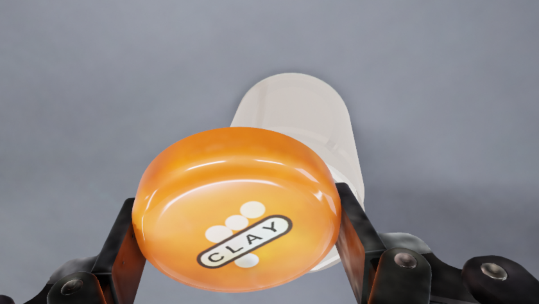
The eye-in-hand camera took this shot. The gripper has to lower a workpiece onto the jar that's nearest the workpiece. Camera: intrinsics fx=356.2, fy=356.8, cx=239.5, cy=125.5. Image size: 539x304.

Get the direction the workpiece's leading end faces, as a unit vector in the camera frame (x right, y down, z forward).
[-0.04, -0.57, 0.82]
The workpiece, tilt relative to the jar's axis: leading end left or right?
left
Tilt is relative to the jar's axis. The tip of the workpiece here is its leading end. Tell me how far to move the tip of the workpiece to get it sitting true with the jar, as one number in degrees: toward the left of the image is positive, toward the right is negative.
-13°
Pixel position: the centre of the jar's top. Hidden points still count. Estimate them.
(281, 218)
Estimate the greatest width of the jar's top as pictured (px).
156 px
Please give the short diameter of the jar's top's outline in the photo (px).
117 px
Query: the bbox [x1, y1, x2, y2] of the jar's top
[206, 153, 361, 272]
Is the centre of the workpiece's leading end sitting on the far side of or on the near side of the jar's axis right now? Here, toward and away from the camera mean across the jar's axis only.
near side
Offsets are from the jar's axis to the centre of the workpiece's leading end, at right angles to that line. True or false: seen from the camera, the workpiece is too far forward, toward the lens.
True
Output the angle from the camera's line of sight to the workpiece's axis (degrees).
48°
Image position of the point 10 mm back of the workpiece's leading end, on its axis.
(238, 226)
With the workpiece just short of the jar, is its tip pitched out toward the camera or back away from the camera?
Out toward the camera
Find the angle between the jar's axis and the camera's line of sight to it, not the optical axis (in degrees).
43°
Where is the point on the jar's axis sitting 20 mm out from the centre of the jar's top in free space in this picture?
(277, 256)
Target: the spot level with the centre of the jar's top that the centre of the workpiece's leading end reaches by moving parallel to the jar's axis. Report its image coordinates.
(243, 182)
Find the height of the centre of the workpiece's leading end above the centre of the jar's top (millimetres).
14.1 mm
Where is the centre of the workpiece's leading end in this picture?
(237, 205)
